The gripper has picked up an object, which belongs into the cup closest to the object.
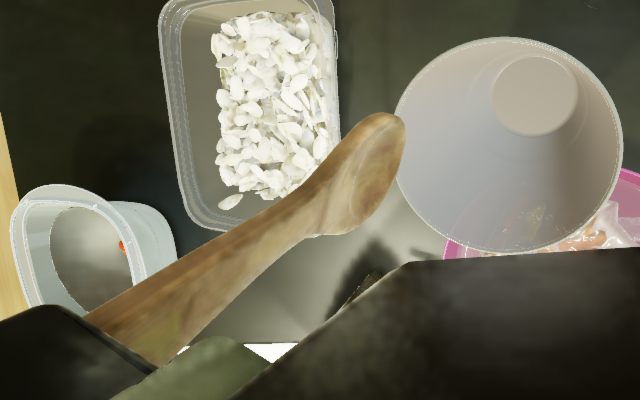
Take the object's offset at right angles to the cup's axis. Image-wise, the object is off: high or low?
Low
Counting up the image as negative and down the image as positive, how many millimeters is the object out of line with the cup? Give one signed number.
+4.8 mm
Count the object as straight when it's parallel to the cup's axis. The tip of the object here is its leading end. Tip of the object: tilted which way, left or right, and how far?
3° to the left
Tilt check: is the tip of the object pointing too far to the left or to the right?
left
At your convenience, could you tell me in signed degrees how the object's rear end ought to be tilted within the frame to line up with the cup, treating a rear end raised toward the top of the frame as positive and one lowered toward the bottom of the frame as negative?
-3°
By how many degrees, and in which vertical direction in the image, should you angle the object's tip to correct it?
3° up
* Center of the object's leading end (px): [395, 155]
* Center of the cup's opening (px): [496, 151]
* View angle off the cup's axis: 15 degrees
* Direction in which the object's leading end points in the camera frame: [0.35, -0.26, 0.90]
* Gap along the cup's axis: 7.9 mm
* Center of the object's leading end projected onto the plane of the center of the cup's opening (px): [400, 151]
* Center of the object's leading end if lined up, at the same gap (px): [494, 155]
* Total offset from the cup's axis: 43.9 mm
